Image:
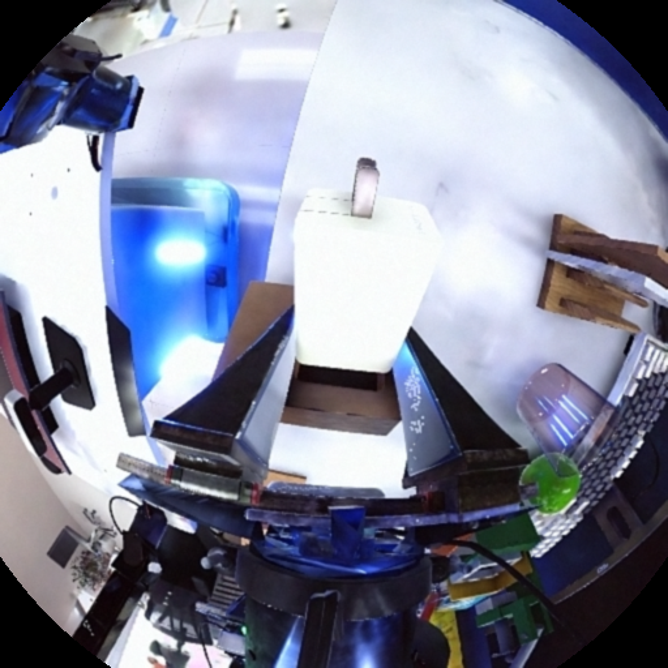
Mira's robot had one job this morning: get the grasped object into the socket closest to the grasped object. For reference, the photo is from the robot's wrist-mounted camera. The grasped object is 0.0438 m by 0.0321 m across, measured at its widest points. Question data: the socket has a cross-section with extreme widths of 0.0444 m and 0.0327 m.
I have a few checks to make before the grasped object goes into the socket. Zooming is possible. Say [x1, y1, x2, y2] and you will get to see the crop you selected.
[150, 110, 530, 490]
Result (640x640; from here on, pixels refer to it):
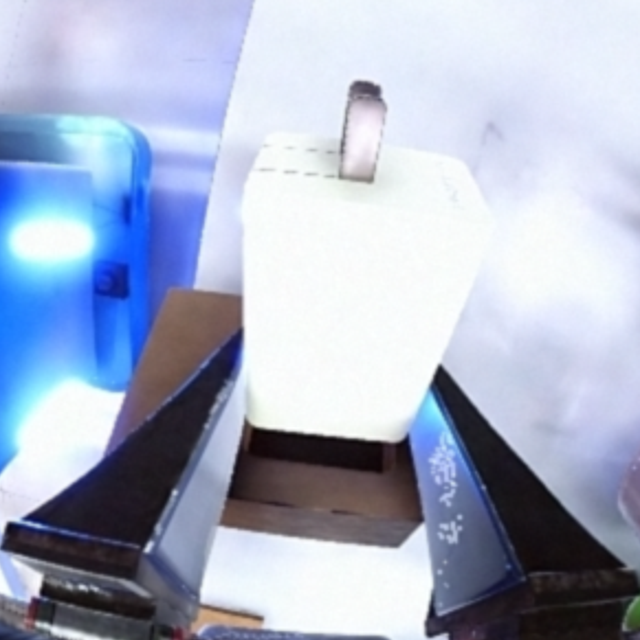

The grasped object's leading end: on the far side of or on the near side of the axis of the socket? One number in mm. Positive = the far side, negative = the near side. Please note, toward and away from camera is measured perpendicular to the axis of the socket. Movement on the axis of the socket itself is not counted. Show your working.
Leading end at (329, 388), socket at (323, 416)
Gap along the axis ≈ 11.6 mm
Pushed straight in, it lands at (324, 410)
Its miss has a component of 5.9 px to the far side
Scale that way ≈ 2.8 px/mm
Offset = 5.9 / 2.8 = 2.1 mm
Answer: +2.1

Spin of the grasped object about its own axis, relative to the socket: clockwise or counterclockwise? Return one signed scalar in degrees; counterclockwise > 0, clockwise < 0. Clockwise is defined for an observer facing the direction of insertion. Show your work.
Across its leading end, its midline runs from (252, 380) to (404, 397)
Matched to the socket, that would run from (252, 378) to (405, 399)
So it's rolled about 2° counterclockwise
Answer: +2

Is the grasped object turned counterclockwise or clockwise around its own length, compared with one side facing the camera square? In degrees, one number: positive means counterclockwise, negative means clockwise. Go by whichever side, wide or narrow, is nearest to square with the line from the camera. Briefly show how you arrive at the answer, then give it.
Across its leading end, its midline runs from (252, 380) to (404, 397)
Square to the camera, that would run from (253, 373) to (404, 403)
So it's rolled about 6° counterclockwise
Answer: +6

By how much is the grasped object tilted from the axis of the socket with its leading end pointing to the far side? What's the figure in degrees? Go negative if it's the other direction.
-5

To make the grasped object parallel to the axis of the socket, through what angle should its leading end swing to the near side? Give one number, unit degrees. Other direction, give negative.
-5
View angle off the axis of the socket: 32°
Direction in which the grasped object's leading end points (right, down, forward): [-0.09, 0.65, 0.75]
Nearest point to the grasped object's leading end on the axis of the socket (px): (328, 394)
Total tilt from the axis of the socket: 5°
